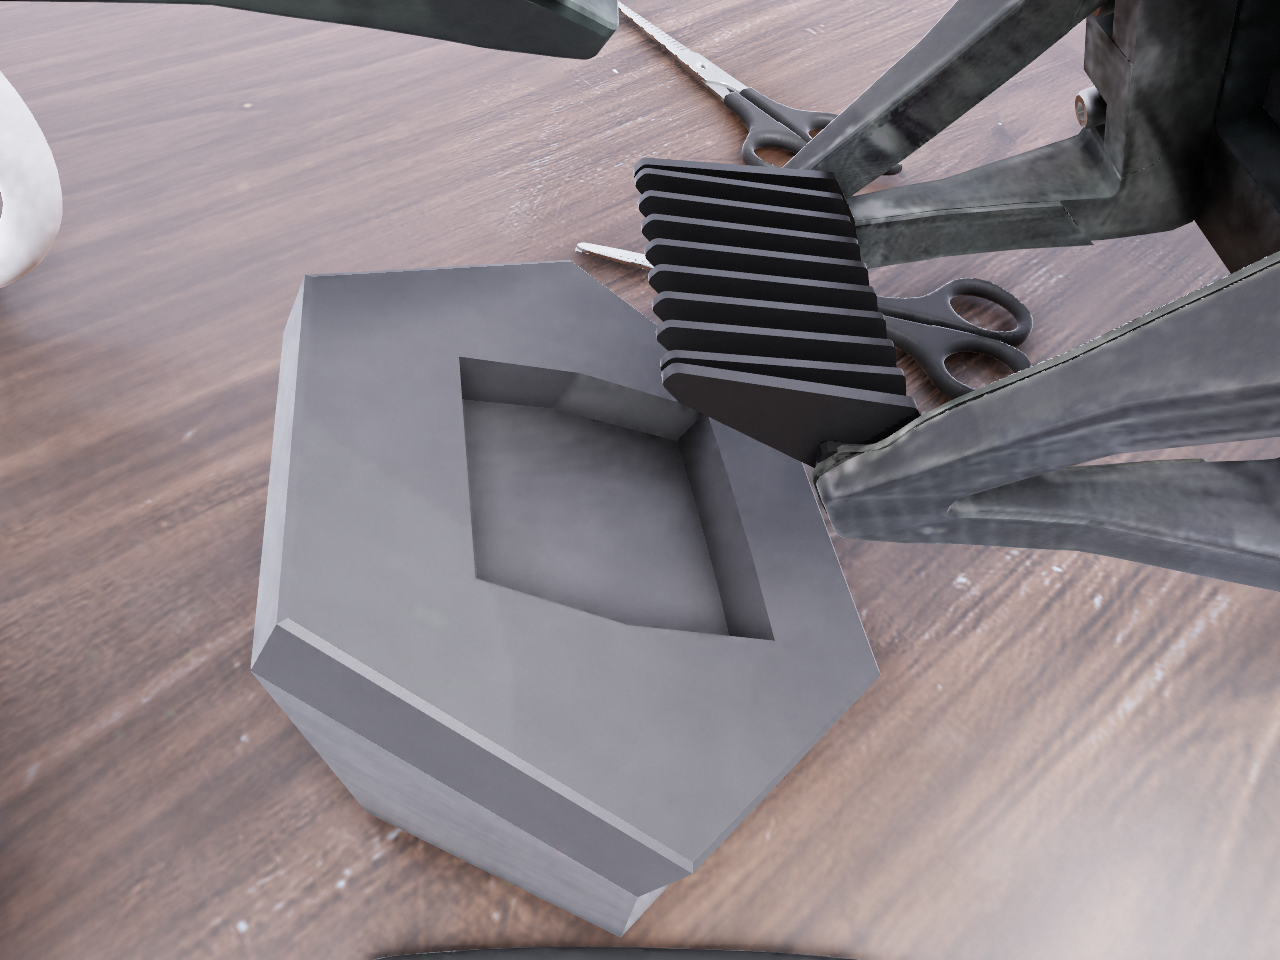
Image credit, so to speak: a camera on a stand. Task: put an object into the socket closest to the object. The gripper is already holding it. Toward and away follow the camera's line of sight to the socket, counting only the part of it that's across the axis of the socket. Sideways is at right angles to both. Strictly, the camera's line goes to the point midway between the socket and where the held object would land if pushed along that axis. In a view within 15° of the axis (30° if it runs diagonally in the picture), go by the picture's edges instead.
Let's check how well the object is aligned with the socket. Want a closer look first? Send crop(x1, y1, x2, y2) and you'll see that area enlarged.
crop(410, 0, 1190, 780)
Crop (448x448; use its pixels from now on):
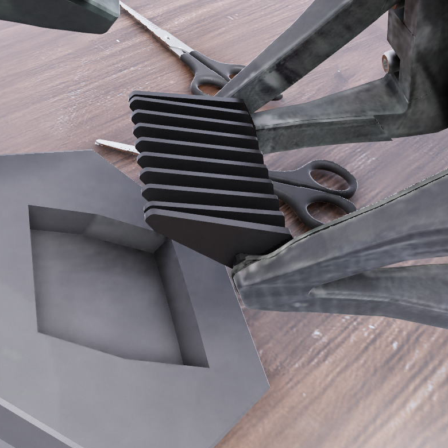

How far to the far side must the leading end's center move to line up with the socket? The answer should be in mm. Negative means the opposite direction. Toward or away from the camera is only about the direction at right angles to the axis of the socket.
-4.4

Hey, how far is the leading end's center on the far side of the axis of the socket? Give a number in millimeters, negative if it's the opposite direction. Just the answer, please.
4.4

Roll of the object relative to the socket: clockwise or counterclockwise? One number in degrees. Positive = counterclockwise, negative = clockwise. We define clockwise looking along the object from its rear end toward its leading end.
-2.7

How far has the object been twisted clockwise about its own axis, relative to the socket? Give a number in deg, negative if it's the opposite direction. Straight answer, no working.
2.7

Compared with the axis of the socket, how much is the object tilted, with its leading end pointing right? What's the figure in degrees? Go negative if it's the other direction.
-8.9

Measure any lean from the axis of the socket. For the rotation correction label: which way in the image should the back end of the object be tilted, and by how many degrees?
Left, 8.9°
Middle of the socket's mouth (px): x=119, y=280
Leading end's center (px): x=205, y=201
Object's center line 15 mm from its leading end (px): x=250, y=167
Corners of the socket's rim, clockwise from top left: x=27, y=193, x=171, y=236, x=211, y=368, x=38, y=349
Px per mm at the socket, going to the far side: 2.1
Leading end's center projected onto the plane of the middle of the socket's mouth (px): x=130, y=278
